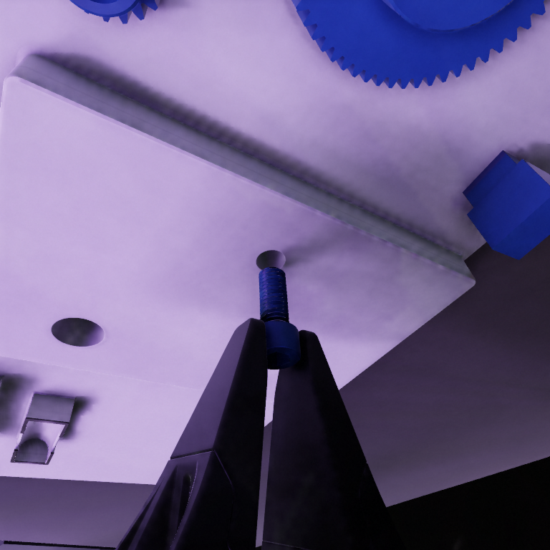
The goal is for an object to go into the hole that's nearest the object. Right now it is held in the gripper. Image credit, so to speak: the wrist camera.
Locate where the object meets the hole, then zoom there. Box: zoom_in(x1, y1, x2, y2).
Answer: zoom_in(170, 220, 340, 390)
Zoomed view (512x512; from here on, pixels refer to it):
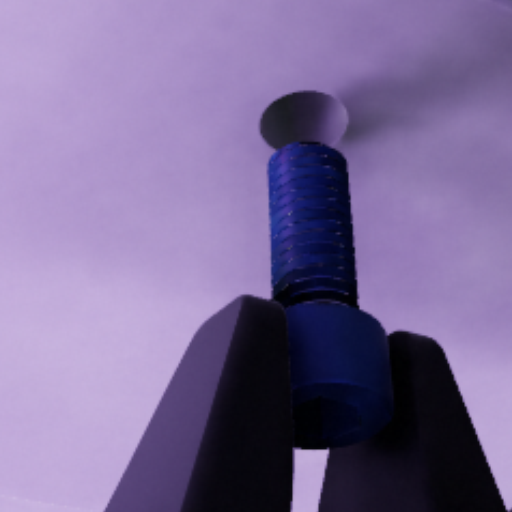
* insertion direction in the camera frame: [-0.11, -0.72, 0.69]
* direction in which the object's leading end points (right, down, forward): [-0.06, -0.77, 0.63]
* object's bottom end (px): [307, 164]
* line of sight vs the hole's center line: 45°
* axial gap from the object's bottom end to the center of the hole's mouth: 5.3 mm
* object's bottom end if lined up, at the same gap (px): [309, 160]
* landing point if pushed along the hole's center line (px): [301, 127]
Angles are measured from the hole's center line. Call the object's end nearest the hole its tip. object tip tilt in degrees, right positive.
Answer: 4
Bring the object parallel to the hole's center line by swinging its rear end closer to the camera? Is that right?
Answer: yes
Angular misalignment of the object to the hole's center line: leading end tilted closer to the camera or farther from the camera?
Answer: closer
